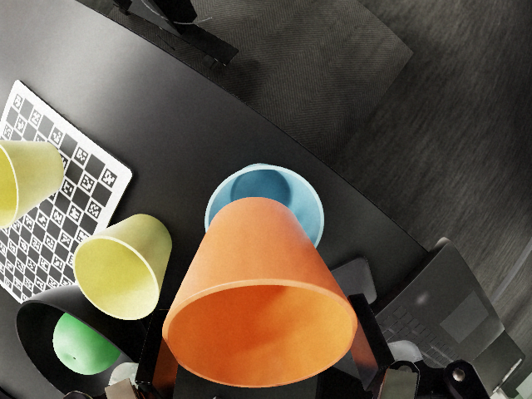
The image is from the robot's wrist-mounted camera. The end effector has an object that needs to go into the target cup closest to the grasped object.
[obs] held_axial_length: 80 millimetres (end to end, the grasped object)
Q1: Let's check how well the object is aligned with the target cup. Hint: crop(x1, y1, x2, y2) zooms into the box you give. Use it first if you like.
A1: crop(140, 109, 430, 399)
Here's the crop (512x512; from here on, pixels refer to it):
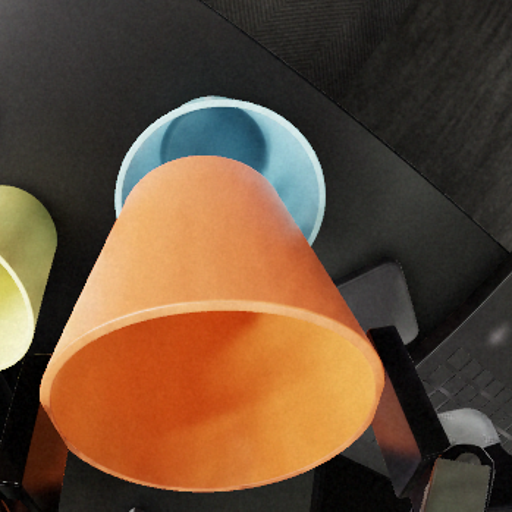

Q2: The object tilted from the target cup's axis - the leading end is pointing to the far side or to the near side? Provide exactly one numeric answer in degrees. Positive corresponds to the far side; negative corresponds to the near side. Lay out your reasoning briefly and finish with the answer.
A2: If it were straight, the object would be seen about 24° from end-on
It's seen about 34° from end-on
Its back end leans 34 - 24 = 10° to the far side, so its leading end points to the near side
Answer: -10

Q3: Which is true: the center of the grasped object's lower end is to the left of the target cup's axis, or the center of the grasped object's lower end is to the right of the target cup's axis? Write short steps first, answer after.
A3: Leading end at (203, 227), target cup at (221, 205)
Gap along the axis ≈ 6.8 mm
Pushed straight in, it lands at (202, 219)
Its miss has a component of 20.3 px left
Scale that way ≈ 2.74 px/mm
Offset = 20.3 / 2.74 = 7.4 mm
Answer: Left

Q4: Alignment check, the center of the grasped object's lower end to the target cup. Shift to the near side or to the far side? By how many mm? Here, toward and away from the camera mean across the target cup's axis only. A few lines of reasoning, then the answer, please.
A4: Leading end at (203, 227), target cup at (221, 205)
Gap along the axis ≈ 6.8 mm
Pushed straight in, it lands at (202, 219)
Its miss has a component of 11.8 px to the far side
Scale that way ≈ 2.53 px/mm
Offset = 11.8 / 2.53 = 4.7 mm
Answer: Near side, 4.7 mm
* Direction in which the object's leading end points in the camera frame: [-0.07, -0.44, 0.90]
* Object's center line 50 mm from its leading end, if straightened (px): (207, 304)
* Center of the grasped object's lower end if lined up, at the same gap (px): (222, 212)
